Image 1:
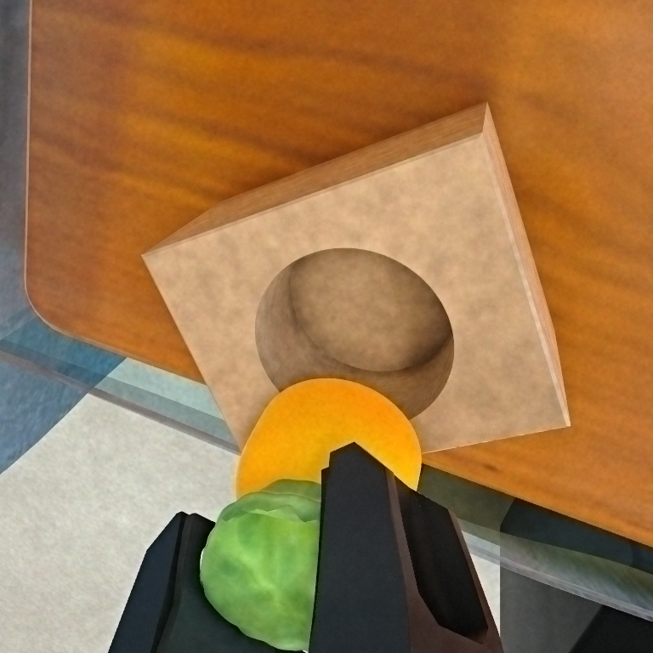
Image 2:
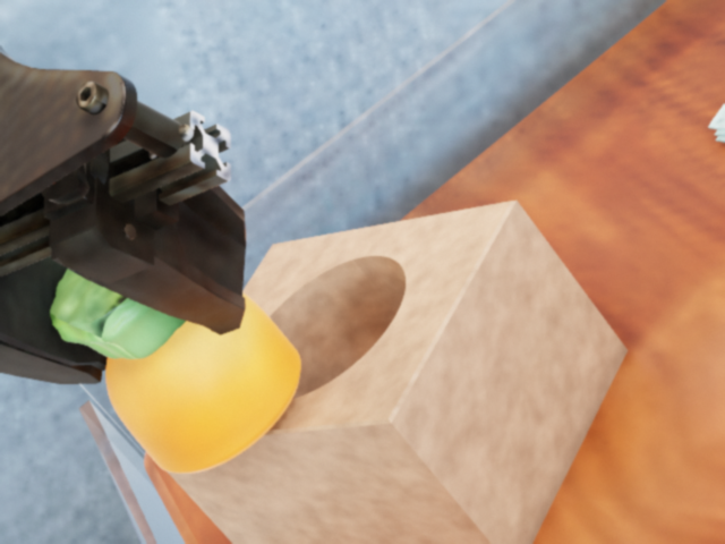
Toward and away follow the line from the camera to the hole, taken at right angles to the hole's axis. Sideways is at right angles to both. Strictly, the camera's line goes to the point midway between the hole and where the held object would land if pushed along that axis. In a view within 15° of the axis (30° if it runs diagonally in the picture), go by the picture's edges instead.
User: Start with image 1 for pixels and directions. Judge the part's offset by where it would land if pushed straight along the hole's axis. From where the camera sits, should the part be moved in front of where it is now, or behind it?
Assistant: in front

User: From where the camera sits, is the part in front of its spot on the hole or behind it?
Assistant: behind
